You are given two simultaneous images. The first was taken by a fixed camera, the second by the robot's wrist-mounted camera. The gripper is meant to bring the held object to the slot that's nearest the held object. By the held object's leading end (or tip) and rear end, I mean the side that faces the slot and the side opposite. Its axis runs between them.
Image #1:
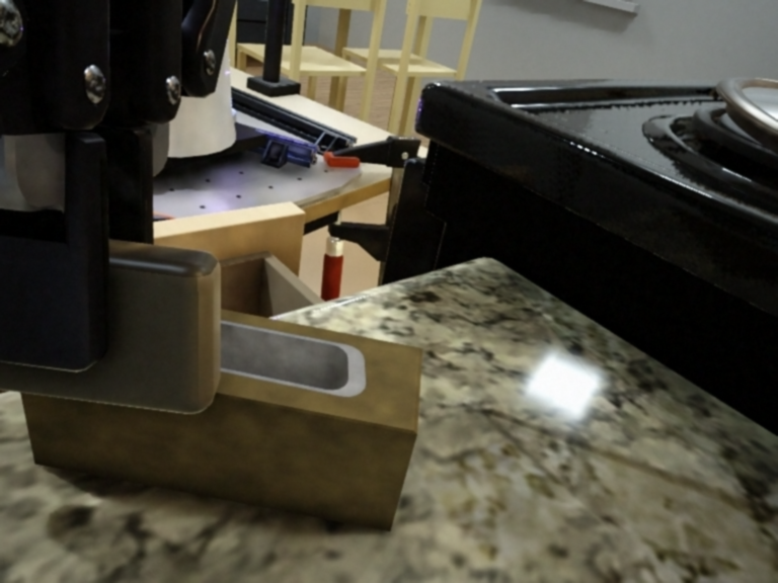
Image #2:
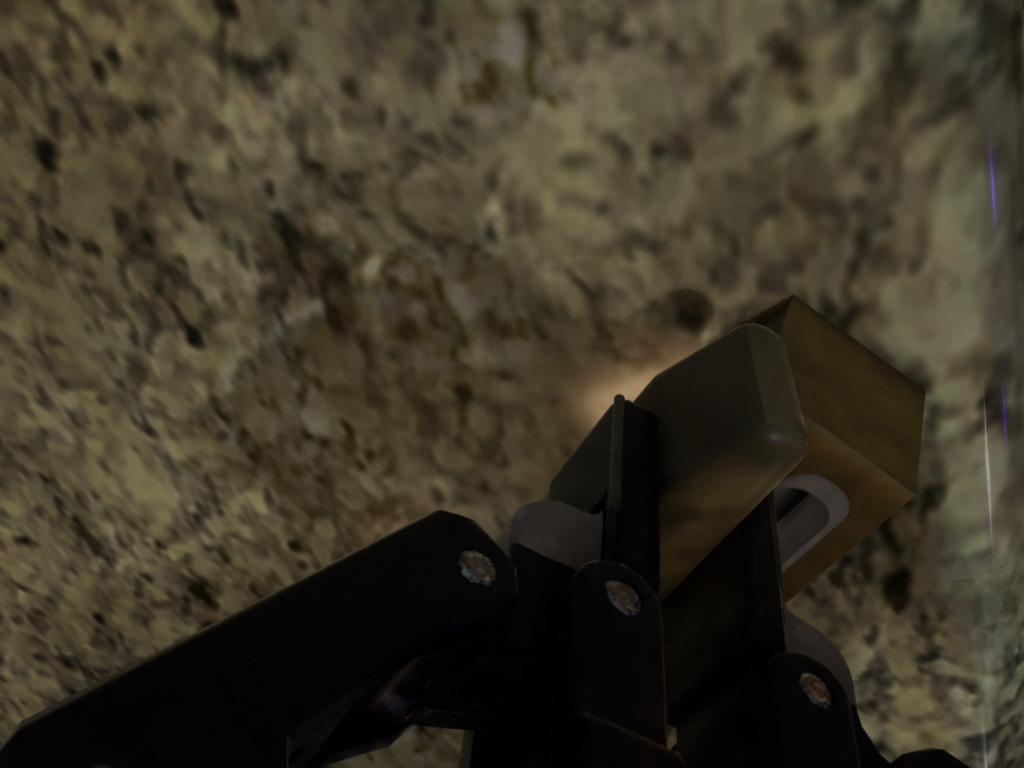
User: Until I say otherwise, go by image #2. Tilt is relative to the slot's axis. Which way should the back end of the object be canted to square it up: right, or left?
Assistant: It should be canted left.
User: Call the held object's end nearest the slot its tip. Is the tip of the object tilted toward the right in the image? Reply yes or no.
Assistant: no
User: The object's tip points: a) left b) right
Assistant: a
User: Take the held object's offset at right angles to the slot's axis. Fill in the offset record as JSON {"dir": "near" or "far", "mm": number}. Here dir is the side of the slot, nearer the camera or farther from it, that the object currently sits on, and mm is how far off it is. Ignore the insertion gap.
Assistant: {"dir": "near", "mm": 27.9}
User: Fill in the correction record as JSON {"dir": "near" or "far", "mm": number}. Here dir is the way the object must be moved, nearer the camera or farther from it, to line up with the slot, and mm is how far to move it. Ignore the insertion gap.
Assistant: {"dir": "far", "mm": 27.9}
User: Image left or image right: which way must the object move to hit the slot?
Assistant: Image right
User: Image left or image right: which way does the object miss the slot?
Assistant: Image left
